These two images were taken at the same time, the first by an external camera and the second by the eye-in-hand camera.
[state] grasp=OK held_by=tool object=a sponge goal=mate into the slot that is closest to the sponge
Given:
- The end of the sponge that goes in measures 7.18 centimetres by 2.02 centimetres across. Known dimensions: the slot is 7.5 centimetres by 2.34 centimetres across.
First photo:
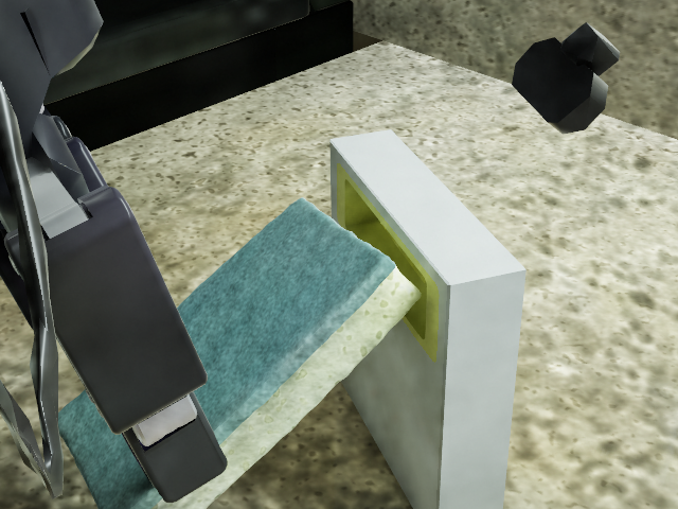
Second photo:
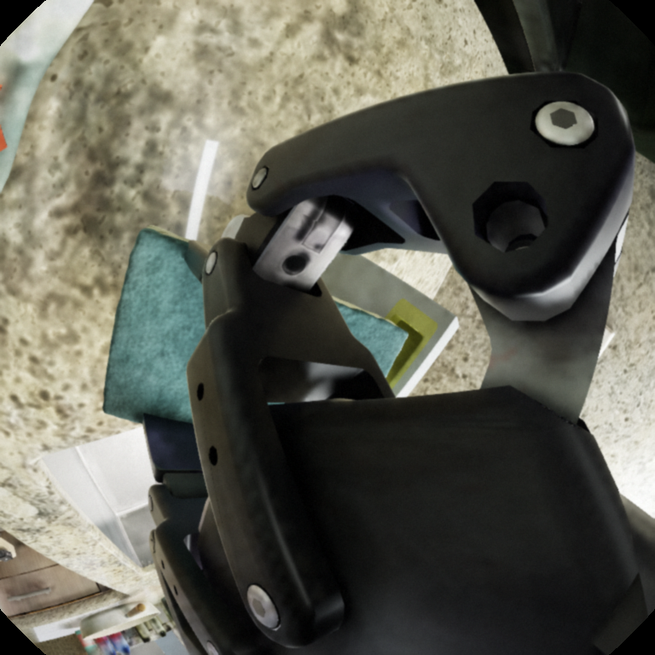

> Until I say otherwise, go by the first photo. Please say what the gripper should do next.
Tilt the sponge's back end 32° toward the top of the picture and 7° toward the viewer, pivoting on its leading end. Turn it 8° clockwise, as seen from its back end. Shift the sponge 5.5 mm toward the bottom of the picture and 5.2 mm away from the viewer. Then guide it straight in.
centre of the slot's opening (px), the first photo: x=381, y=254
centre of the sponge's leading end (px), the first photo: x=359, y=241
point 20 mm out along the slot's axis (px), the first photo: x=325, y=265
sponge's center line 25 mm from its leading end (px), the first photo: x=304, y=293
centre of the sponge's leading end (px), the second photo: x=368, y=390
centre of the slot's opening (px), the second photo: x=365, y=379
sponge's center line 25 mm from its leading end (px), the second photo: x=325, y=380
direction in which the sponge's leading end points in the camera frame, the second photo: [0.84, 0.30, 0.46]
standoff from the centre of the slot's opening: 8.5 mm
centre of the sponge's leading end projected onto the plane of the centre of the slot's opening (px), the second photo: x=373, y=391
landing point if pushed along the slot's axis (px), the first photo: x=383, y=237
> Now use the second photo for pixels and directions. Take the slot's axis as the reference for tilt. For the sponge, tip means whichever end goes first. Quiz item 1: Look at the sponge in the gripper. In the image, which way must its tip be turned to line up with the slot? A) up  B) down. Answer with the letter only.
A
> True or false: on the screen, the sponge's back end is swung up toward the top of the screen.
True
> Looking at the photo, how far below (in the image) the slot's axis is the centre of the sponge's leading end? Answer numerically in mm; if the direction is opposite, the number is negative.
5.5
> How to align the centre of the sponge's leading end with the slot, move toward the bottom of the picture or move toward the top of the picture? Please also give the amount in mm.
5.5 mm up
